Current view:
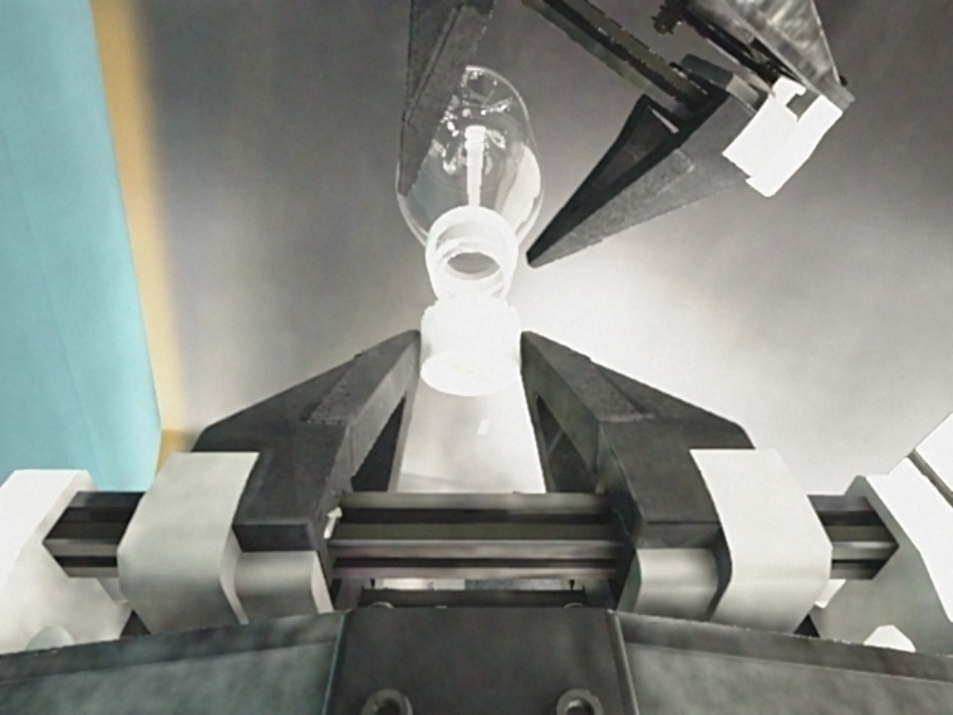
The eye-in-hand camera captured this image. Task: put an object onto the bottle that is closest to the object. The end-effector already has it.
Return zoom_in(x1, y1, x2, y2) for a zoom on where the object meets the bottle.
zoom_in(370, 210, 560, 400)
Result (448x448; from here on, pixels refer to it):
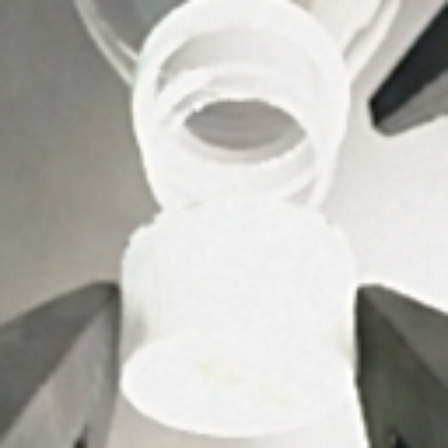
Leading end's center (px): (237,263)
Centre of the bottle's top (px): (239,169)
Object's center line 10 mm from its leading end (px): (237,329)
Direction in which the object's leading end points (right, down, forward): [0.00, -0.87, 0.49]
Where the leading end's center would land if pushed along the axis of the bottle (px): (237,219)
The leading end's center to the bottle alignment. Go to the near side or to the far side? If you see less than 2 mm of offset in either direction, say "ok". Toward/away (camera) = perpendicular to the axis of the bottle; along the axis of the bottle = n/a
Near side
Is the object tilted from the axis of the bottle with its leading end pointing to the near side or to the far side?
Near side
